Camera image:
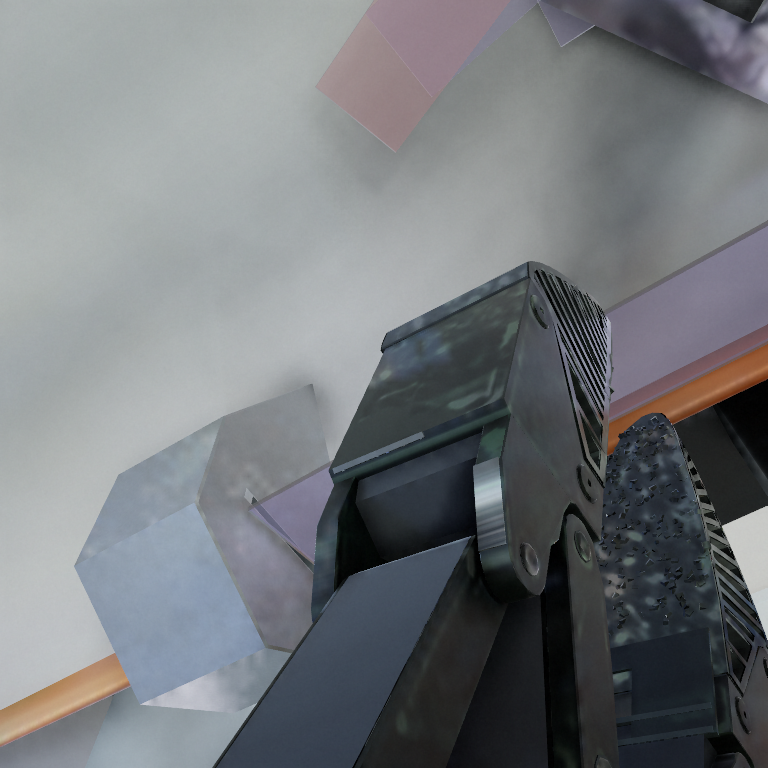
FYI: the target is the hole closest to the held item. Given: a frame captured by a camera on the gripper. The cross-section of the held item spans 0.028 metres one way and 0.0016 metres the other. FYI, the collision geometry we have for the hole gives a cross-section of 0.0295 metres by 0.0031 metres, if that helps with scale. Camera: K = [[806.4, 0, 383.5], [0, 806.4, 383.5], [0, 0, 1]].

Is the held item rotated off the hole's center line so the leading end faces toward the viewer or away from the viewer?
away
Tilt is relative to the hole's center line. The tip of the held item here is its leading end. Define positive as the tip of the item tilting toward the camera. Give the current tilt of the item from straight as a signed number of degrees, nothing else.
-3
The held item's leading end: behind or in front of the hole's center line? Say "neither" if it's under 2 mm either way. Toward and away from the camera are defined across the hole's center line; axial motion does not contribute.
in front
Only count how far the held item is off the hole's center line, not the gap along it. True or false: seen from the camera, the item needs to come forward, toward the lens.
False
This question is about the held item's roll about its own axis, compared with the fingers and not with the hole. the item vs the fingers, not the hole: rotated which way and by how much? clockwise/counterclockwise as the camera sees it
counterclockwise, 14°
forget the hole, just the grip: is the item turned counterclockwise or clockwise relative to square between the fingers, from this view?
counterclockwise
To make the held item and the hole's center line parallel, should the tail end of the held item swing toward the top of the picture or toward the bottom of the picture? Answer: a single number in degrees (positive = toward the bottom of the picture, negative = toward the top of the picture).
1
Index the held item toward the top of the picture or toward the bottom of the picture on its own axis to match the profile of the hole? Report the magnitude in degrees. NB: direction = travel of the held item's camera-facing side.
9° up
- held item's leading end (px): (284, 538)
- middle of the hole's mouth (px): (286, 538)
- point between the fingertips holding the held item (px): (601, 371)
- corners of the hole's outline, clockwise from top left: (253, 496), (318, 570), (318, 578), (251, 503)
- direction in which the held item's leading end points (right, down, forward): [-0.82, 0.47, 0.32]
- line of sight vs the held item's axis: 60°
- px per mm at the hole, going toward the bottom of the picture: 3.9
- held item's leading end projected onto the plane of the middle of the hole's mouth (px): (279, 541)
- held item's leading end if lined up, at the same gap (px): (291, 535)
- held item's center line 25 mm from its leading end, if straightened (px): (367, 497)
